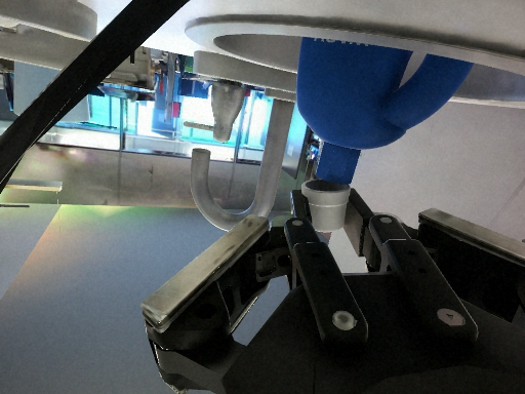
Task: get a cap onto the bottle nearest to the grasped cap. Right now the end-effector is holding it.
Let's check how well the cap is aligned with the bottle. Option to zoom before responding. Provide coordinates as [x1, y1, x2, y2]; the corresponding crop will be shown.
[280, 140, 390, 250]
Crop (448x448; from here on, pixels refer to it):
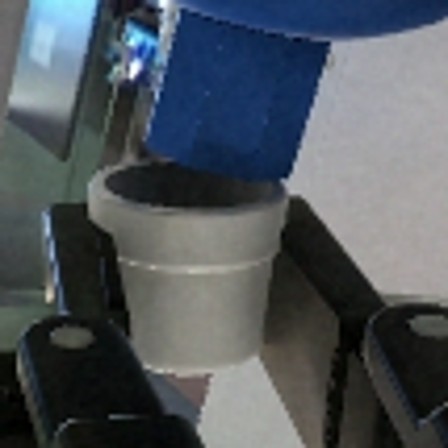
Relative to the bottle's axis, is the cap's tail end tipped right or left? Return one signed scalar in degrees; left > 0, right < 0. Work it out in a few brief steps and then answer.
Leading end at (187, 184)
20 mm back along its center line: (180, 323)
If it were straight, that would be at (150, 321)
The difference has a component of 29.3 px right
At about 7.5 px/mm, that's 29.3 / 7.5 = 3.9 mm
Its tail end leans asin(3.9 / 20) = 11° that way, so its leading end points left
=> -11
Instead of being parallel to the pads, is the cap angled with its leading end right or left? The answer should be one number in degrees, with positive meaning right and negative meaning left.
1
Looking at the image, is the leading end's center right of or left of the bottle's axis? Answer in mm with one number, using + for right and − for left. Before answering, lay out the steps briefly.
Leading end at (187, 184), bottle at (216, 156)
Gap along the axis ≈ 3.7 mm
Pushed straight on, it lands at (194, 157)
Its miss has a component of 20.7 px left
Scale that way ≈ 7.8 px/mm
Offset = 20.7 / 7.8 = 2.7 mm
=> -2.7
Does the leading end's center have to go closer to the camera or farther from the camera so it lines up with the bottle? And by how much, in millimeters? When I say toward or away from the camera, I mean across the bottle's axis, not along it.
Unclear from this view: probably between 0.0 mm and 11.0 mm farther. I'd look again from closer, or from another side.
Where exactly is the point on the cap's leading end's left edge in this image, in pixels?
(90, 178)
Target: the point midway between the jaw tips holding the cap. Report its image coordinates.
(170, 257)
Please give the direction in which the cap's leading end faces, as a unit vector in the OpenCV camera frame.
[-0.02, -0.95, -0.32]
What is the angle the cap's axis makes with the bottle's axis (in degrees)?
12 degrees
